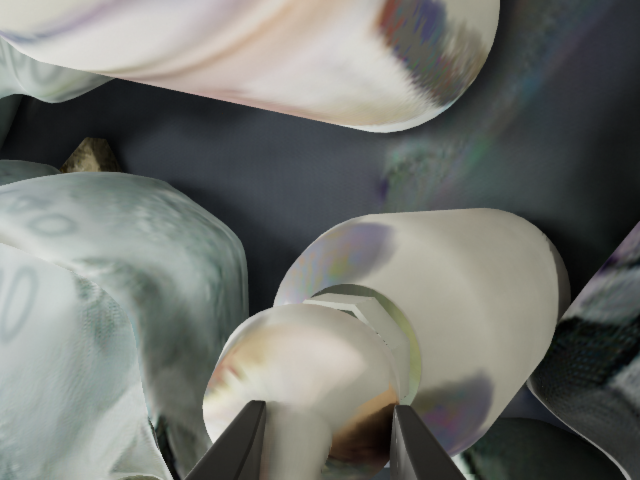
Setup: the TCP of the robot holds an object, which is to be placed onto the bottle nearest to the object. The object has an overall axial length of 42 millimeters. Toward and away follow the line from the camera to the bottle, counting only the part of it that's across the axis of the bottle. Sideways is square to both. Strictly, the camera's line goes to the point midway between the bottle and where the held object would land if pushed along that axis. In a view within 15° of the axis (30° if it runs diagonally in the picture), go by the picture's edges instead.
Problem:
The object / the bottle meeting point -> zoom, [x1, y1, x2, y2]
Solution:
[110, 160, 430, 480]
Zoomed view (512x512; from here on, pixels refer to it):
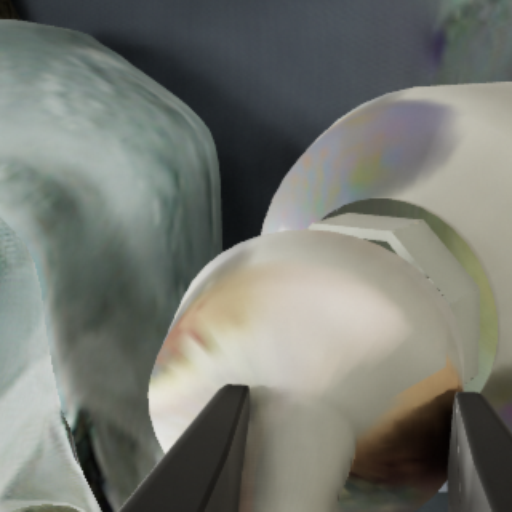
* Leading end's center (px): (318, 350)
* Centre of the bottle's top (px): (350, 333)
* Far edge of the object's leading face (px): (215, 413)
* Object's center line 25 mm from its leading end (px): (286, 501)
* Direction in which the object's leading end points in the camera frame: [0.12, -0.43, 0.90]
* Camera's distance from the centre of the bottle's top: 13.4 cm
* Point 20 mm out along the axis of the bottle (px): (268, 376)
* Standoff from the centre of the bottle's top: 9 mm
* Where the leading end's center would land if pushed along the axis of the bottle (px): (351, 332)
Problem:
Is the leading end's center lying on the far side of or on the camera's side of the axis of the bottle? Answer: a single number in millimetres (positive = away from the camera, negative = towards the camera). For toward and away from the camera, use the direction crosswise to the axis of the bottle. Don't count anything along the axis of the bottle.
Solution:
0
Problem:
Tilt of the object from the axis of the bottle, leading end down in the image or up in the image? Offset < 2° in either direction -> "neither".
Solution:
Up
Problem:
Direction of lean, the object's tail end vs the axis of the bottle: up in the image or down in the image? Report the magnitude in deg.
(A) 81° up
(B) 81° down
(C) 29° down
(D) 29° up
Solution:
C
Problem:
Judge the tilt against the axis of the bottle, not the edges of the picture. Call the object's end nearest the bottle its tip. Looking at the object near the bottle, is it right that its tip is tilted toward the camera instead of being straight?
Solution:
No
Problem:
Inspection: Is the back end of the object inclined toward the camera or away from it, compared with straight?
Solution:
The back end is inclined 8° toward the camera.
